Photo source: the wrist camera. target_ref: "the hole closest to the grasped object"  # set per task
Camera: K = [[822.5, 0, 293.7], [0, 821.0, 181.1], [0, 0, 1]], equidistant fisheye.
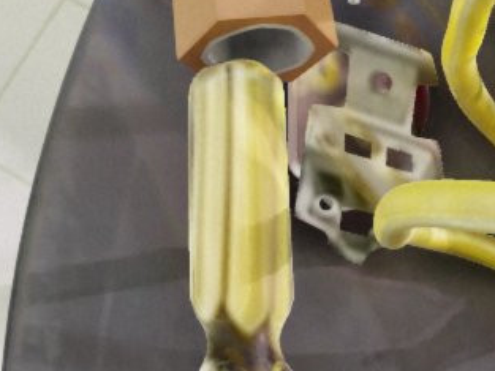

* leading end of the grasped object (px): (235, 68)
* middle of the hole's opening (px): (258, 53)
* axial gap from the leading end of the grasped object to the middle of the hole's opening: 3 mm
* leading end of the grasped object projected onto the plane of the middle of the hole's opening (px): (234, 55)
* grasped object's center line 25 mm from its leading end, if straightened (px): (249, 188)
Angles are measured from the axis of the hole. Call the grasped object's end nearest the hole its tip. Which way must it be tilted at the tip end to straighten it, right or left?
left
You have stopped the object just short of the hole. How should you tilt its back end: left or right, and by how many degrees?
Right, 4°
